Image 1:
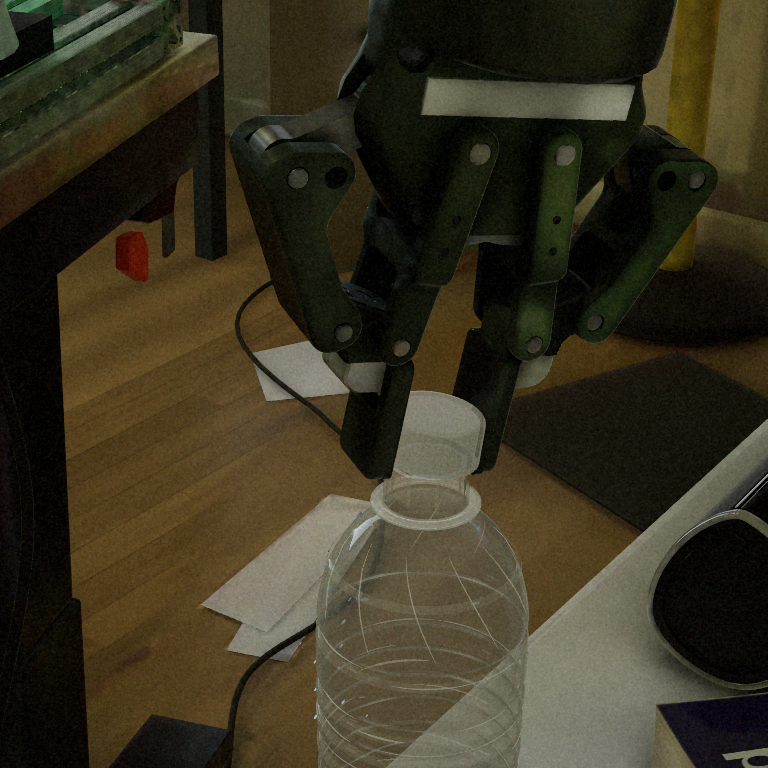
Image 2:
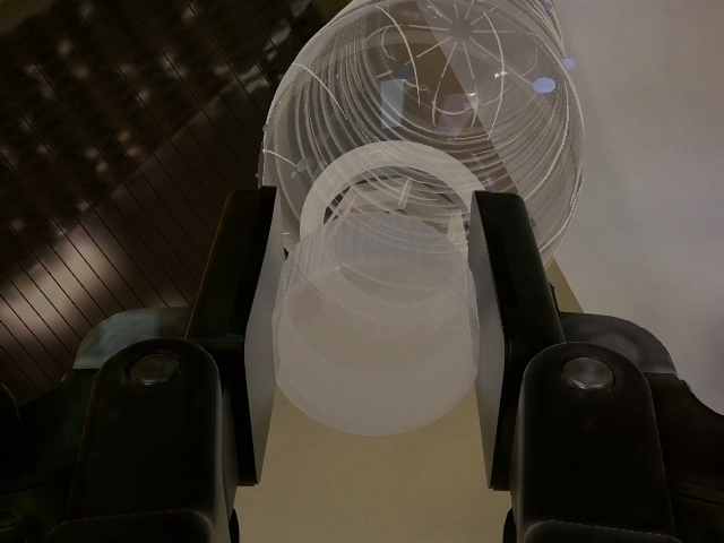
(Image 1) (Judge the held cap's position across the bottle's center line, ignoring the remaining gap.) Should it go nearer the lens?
No
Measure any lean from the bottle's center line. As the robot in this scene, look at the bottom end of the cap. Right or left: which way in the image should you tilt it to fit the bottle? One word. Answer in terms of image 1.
right
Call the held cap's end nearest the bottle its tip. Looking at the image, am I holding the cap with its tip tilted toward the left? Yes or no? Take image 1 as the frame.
Yes
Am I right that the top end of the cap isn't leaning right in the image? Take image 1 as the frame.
No
